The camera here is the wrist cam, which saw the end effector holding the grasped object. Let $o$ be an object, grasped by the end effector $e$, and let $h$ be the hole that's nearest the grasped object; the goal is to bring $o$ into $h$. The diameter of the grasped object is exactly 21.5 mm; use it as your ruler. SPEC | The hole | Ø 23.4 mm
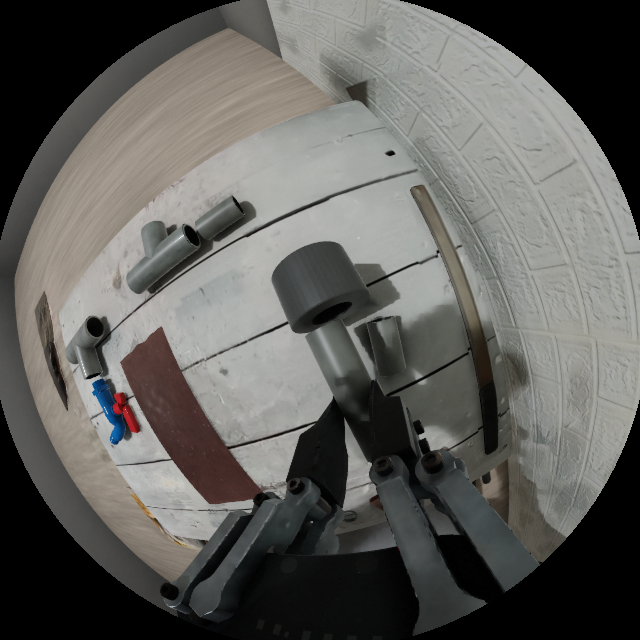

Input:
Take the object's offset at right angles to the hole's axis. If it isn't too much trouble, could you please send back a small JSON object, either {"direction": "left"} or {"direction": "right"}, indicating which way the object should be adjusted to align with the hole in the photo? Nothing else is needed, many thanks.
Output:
{"direction": "right"}
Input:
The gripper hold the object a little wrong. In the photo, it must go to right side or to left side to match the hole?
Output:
Right side
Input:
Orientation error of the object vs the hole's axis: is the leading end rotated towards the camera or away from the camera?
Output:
towards
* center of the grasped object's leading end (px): (323, 328)
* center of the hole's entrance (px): (331, 313)
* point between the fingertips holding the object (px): (356, 388)
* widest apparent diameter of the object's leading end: 41 px
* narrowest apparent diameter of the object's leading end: 5 px
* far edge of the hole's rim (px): (333, 319)
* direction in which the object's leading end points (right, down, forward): [-0.44, -0.89, 0.15]
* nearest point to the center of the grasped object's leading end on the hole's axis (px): (335, 320)
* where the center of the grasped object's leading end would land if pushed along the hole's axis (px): (320, 321)
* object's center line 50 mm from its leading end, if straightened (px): (364, 415)
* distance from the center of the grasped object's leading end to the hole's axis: 8.0 mm
